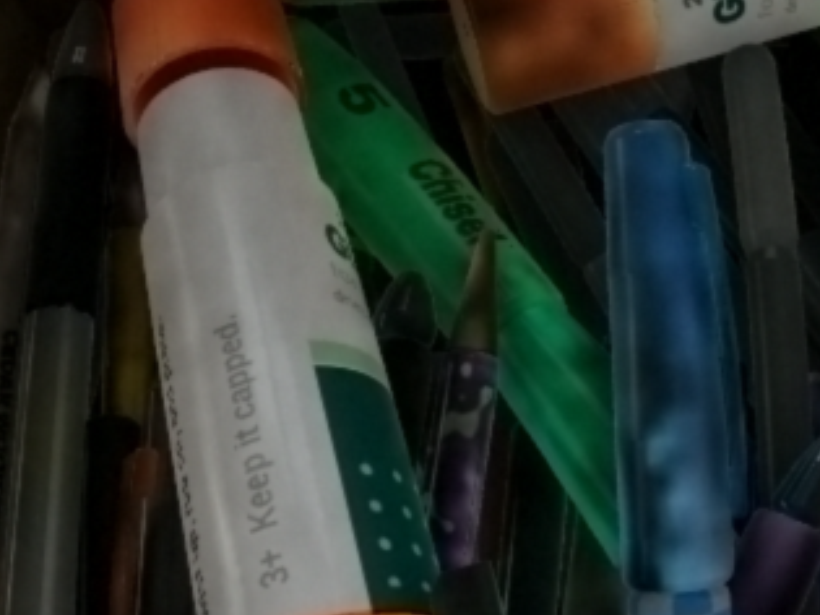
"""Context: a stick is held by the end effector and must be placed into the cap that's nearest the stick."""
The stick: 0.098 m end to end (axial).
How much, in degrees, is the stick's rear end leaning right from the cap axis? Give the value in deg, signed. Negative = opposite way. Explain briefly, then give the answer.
Leading end at (219, 130)
50 mm back along its center line: (283, 429)
If it were straight, that would be at (277, 430)
The difference has a component of 6.7 px right
At about 8.62 px/mm, that's 6.7 / 8.62 = 0.8 mm
Its rear end leans asin(0.8 / 50) = 1° that way, so its leading end points left
Final answer: 1
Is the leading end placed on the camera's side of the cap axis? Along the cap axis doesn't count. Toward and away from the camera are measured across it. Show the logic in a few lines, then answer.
Leading end at (219, 130), cap at (215, 111)
Gap along the axis ≈ 2.2 mm
Pushed straight in, it lands at (216, 119)
Its miss has a component of 7.8 px away from the camera
Scale that way ≈ 5.03 px/mm
Offset = 7.8 / 5.03 = 1.6 mm
Final answer: No
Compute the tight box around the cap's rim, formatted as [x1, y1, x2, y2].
[131, 47, 298, 170]
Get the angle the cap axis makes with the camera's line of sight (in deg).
44°
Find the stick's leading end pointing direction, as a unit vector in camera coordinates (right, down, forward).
[-0.15, -0.72, 0.68]
